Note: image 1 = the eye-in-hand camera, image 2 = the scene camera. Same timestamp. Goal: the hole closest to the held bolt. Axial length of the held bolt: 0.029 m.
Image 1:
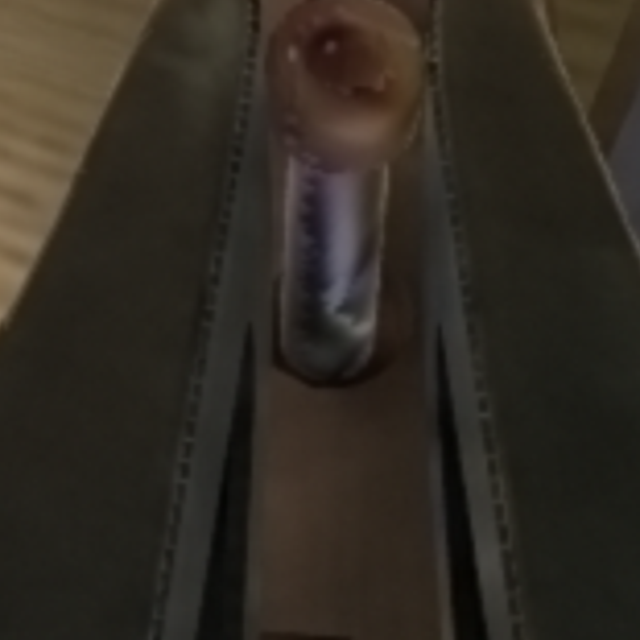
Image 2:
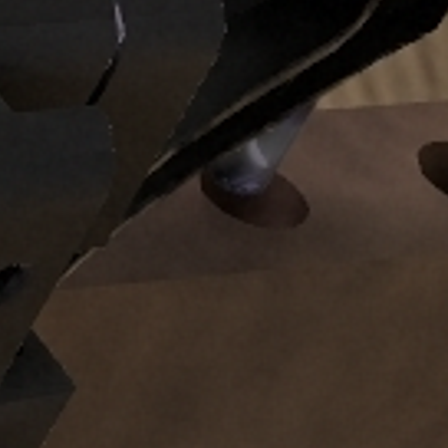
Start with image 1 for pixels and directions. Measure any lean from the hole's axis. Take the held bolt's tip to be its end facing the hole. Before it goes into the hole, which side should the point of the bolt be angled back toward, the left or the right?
It should be angled back toward the right.
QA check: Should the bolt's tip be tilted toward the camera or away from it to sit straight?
The tip should be tilted 2° toward the camera.
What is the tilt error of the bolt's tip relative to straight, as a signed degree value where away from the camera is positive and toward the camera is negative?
+2°
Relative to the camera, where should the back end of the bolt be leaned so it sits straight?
Away from the camera
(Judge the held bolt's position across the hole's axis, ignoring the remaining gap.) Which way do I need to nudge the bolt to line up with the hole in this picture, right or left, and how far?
Right, 0.8 mm
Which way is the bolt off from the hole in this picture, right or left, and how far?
Left, 0.8 mm
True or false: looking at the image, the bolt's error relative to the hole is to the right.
False
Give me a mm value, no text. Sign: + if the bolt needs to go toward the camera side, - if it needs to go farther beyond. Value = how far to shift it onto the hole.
-3.0
